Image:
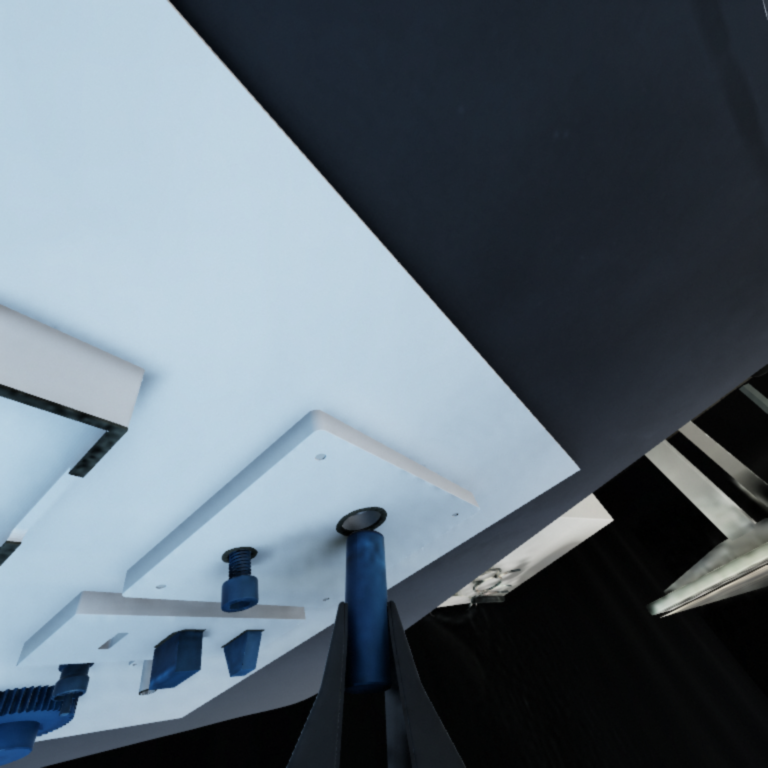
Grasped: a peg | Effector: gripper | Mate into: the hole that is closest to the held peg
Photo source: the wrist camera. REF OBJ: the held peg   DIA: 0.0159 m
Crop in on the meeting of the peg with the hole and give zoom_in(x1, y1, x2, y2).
zoom_in(270, 450, 570, 750)
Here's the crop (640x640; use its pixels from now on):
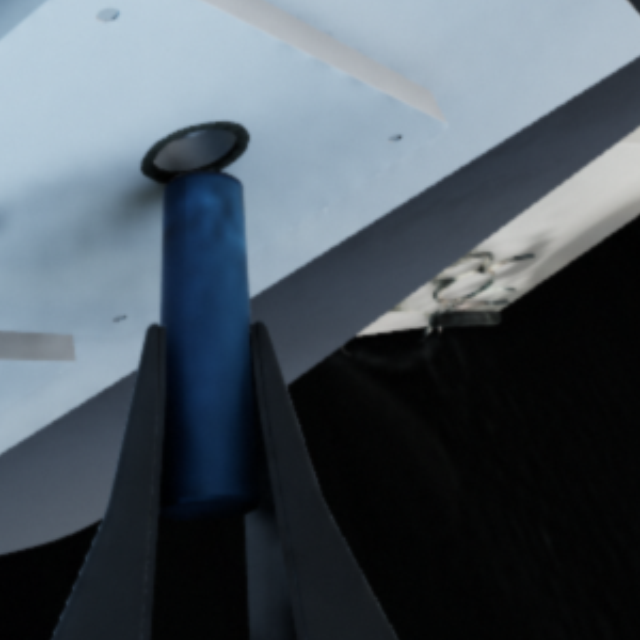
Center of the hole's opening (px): (196,153)
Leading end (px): (203,188)
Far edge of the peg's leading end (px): (207,206)
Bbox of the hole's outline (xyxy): [154, 129, 237, 176]
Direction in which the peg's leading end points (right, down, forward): [-0.05, -0.66, 0.75]
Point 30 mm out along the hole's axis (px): (238,314)
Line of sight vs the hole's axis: 64 deg
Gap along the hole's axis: 5 mm
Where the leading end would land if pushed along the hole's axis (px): (197,165)
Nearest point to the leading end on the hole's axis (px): (202,175)
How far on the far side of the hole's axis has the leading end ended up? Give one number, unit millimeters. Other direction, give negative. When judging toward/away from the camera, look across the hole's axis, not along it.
5
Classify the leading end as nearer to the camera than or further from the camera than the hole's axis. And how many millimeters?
5 mm further
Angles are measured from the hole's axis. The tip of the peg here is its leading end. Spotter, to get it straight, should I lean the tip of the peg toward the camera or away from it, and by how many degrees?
Toward the camera, 3°
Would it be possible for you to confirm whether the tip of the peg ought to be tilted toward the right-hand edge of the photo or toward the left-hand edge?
It ought to be tilted toward the left-hand edge.
